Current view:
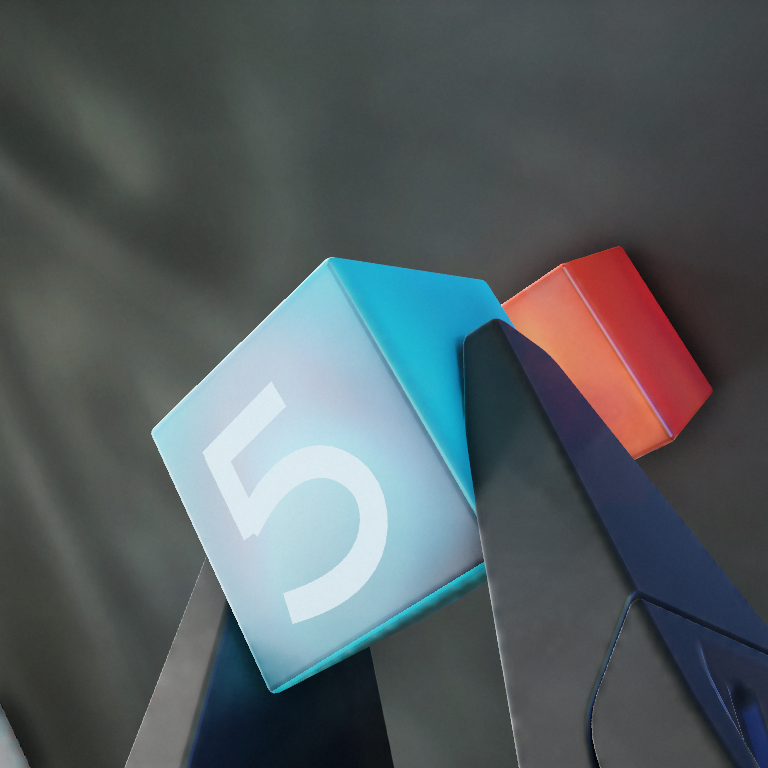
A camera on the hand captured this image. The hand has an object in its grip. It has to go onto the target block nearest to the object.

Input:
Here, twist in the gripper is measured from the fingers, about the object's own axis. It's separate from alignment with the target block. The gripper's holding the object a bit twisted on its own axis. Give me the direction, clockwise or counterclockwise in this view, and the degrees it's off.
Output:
Counterclockwise, 8°

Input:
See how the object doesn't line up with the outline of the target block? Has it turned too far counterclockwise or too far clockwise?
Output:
counterclockwise

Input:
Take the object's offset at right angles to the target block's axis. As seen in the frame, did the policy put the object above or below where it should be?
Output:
Above

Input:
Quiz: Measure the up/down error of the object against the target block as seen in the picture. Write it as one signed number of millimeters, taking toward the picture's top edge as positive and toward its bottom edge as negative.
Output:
+1 mm

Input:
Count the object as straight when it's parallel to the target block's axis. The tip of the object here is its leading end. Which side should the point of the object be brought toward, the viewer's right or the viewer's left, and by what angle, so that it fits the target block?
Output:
The viewer's left, 4°

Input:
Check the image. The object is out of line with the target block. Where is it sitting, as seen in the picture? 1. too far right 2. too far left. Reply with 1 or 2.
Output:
1

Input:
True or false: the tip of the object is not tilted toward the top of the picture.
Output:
True
